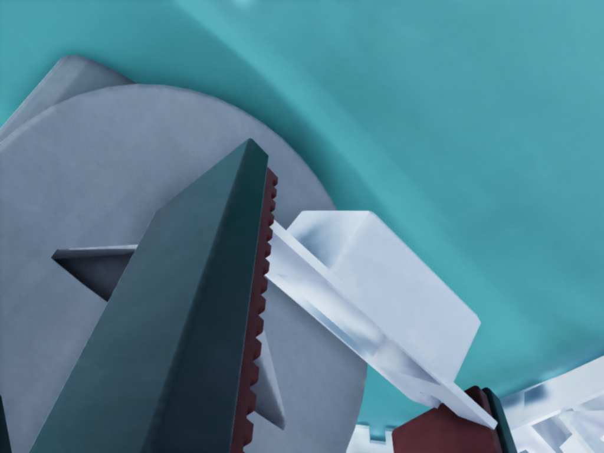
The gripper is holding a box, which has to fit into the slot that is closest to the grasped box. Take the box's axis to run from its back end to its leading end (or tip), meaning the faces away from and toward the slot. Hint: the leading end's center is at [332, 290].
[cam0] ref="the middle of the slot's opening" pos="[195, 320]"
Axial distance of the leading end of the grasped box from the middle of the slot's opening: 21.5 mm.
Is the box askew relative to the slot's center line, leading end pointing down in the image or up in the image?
Up
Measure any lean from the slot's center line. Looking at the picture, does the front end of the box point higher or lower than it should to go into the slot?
higher
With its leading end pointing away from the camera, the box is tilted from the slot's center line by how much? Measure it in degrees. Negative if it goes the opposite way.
9
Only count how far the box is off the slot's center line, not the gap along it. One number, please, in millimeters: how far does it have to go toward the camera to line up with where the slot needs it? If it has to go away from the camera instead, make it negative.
+19 mm
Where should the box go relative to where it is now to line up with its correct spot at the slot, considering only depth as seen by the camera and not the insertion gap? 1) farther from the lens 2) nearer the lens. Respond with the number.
2
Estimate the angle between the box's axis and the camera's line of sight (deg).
35
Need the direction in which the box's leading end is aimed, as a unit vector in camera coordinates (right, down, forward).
[-0.53, 0.02, 0.85]
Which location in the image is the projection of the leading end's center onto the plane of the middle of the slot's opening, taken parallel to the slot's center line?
[267, 301]
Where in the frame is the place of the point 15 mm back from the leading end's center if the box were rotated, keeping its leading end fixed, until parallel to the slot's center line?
[387, 281]
